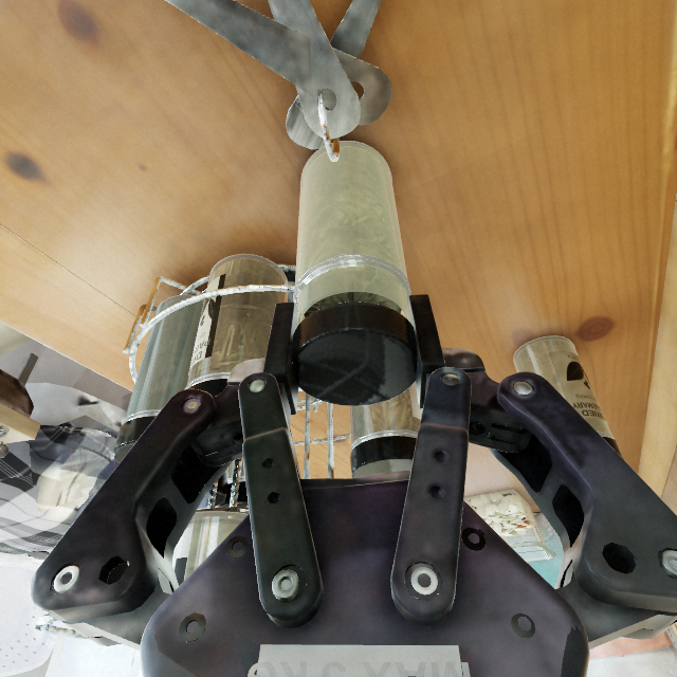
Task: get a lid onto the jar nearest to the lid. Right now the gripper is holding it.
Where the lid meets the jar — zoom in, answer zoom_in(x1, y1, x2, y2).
zoom_in(250, 230, 430, 410)
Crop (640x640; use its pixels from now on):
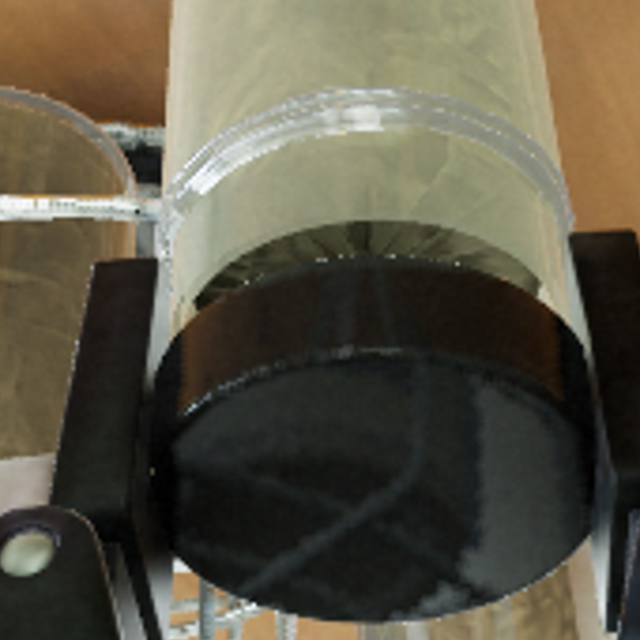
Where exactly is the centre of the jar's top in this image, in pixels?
(369, 347)
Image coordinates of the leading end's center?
(373, 408)
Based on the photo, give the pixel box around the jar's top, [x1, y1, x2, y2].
[169, 210, 571, 458]
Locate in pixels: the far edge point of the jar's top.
(375, 459)
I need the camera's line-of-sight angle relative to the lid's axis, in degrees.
51
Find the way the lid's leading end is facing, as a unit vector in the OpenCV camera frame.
[0.00, -0.76, 0.65]
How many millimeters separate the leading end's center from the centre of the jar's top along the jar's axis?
3 mm
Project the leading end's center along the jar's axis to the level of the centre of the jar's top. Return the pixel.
(371, 382)
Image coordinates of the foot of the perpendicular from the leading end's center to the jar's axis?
(370, 374)
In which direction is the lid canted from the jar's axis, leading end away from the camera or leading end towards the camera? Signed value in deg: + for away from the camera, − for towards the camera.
4
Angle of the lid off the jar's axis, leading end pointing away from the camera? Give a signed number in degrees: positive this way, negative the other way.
4
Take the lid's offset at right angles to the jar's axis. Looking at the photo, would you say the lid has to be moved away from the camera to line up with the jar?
No
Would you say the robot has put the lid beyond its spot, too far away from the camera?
Yes
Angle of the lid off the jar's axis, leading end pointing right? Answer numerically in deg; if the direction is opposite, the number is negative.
1
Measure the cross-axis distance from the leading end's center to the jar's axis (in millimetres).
6
